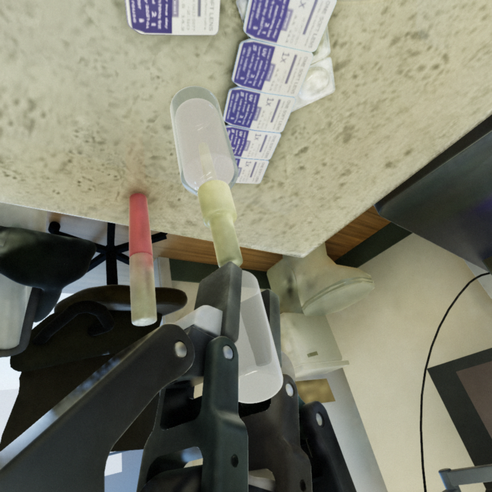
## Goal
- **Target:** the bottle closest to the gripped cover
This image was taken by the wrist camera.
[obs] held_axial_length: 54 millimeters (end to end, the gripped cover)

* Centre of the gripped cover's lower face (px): [236, 287]
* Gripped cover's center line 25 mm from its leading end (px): [243, 325]
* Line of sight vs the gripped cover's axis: 40°
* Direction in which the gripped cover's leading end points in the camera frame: [-0.13, -0.53, 0.84]
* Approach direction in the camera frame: [-0.22, -0.83, 0.51]
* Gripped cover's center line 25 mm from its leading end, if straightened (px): [248, 338]
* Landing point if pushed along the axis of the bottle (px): [232, 270]
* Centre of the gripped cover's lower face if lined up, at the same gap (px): [234, 281]

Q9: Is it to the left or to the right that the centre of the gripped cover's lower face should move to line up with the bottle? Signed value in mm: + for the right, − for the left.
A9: 0

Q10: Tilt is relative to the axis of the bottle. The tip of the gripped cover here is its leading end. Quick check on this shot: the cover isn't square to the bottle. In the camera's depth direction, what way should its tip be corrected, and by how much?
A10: Toward the camera, 26°

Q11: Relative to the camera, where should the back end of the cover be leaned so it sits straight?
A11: Away from the camera

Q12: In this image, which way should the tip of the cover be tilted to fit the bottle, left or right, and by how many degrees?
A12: Left, 2 degrees

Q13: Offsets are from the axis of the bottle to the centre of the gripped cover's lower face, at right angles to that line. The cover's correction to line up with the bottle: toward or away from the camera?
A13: Toward
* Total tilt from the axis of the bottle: 26°
